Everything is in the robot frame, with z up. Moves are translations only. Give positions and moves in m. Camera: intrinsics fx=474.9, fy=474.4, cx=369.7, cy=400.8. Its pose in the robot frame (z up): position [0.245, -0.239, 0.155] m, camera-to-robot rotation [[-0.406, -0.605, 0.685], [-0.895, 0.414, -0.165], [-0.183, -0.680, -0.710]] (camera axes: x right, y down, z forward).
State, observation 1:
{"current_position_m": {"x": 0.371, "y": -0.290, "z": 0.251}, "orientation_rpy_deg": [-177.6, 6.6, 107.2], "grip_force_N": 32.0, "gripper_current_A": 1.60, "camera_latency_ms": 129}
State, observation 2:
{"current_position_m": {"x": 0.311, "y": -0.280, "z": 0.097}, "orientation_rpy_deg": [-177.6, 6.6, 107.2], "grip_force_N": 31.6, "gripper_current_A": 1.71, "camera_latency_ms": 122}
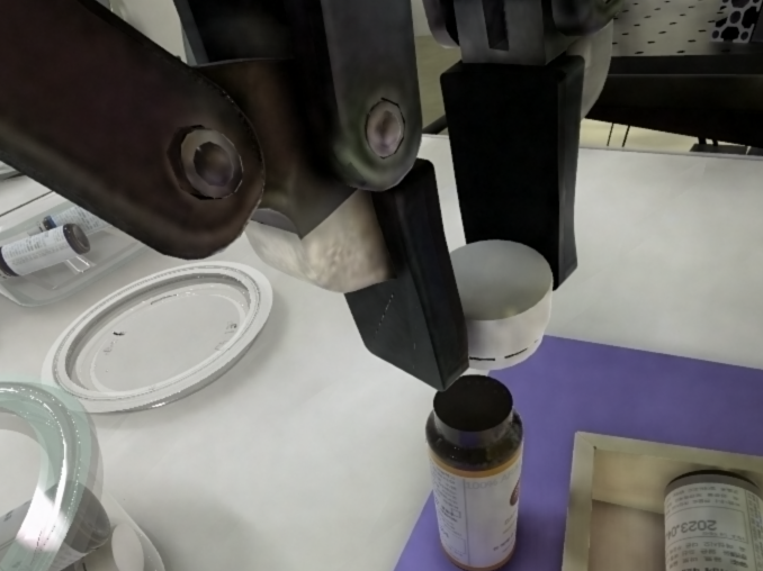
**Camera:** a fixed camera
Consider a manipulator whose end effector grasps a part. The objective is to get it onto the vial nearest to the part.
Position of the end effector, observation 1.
{"x": 0.371, "y": -0.290, "z": 0.251}

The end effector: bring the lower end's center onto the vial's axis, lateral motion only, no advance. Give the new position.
{"x": 0.314, "y": -0.277, "z": 0.097}
